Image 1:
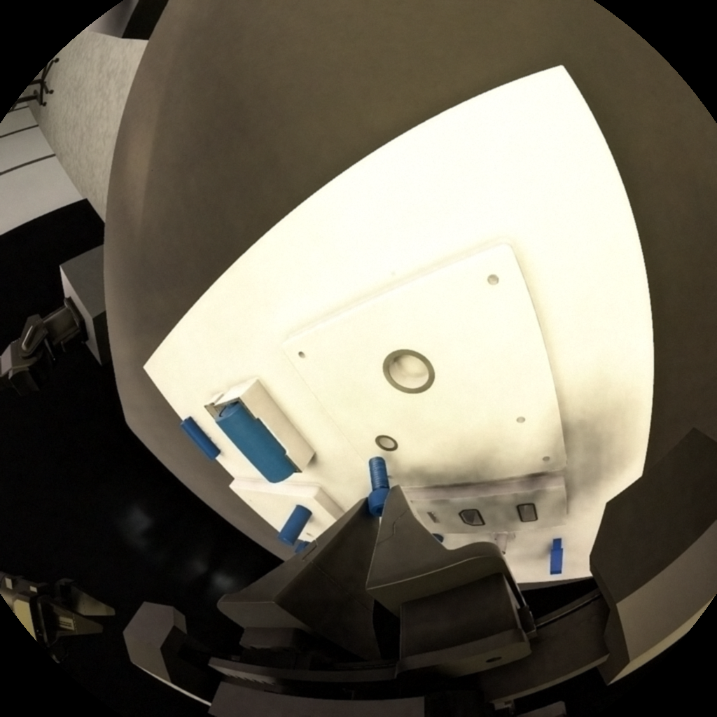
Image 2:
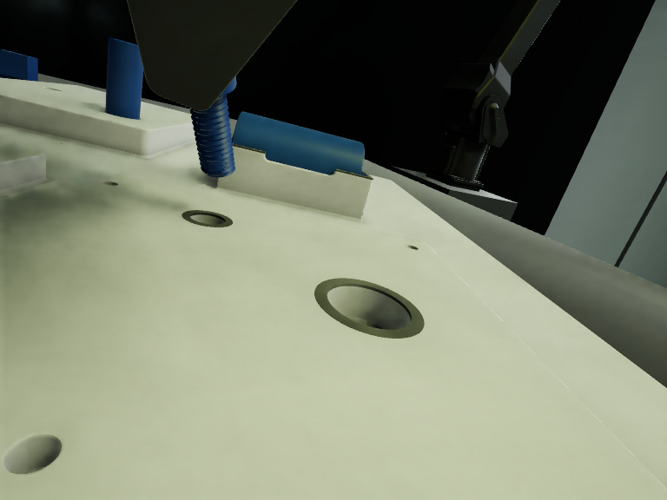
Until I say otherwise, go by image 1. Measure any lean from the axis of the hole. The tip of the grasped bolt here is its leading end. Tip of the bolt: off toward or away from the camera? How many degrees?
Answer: Away, 10°
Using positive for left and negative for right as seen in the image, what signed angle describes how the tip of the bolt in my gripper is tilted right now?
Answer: 25°
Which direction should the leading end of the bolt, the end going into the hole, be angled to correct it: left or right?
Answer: right
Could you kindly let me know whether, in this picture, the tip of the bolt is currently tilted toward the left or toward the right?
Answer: The tip is tilted toward the left.
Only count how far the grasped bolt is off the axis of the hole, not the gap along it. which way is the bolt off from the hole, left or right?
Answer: left
